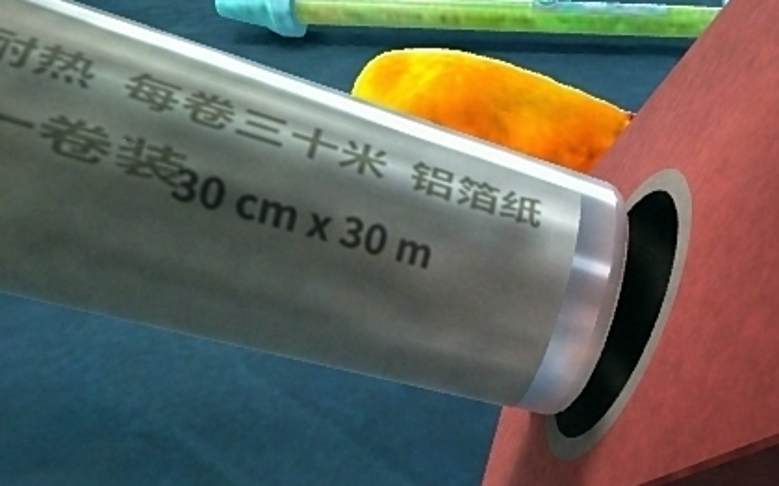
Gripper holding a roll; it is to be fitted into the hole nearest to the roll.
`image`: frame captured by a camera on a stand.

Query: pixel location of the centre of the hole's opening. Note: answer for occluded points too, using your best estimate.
[609, 312]
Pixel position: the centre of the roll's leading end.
[587, 302]
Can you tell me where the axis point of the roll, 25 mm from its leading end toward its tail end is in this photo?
[433, 259]
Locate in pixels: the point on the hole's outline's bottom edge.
[561, 433]
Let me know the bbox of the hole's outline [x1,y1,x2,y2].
[554, 189, 678, 437]
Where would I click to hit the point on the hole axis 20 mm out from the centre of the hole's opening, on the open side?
[492, 265]
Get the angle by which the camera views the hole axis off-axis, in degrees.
72
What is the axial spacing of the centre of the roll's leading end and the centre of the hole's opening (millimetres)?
3.0
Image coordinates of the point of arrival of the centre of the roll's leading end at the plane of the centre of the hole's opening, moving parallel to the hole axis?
[603, 309]
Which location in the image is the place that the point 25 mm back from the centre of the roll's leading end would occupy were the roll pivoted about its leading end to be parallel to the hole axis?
[439, 242]
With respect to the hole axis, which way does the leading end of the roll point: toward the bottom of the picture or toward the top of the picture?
Up
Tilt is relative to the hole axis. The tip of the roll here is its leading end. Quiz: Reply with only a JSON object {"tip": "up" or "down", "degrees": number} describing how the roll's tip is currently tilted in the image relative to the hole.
{"tip": "up", "degrees": 6}
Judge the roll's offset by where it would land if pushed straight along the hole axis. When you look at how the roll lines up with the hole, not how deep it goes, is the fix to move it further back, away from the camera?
No
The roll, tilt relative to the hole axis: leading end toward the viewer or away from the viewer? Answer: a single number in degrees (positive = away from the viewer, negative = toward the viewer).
-1
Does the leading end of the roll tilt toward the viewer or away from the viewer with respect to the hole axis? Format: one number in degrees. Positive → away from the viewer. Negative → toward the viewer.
-1
